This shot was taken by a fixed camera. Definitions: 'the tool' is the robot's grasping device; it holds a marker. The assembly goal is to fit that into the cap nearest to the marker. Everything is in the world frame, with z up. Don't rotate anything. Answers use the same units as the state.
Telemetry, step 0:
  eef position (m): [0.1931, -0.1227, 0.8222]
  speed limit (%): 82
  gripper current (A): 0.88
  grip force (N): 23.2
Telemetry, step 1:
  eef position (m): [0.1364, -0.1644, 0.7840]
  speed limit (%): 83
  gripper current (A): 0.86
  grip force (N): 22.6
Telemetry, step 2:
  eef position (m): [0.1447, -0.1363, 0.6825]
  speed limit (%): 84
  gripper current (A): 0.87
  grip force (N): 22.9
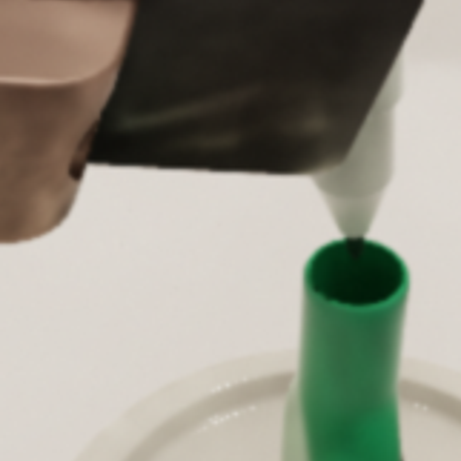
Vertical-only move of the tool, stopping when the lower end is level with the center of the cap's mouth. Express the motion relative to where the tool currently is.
[0.0000, 0.0000, -0.0014]
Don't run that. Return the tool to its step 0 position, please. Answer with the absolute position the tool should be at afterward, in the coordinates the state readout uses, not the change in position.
[0.1931, -0.1227, 0.8222]
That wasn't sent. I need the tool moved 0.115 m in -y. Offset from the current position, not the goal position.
[0.0000, -0.1150, 0.0000]
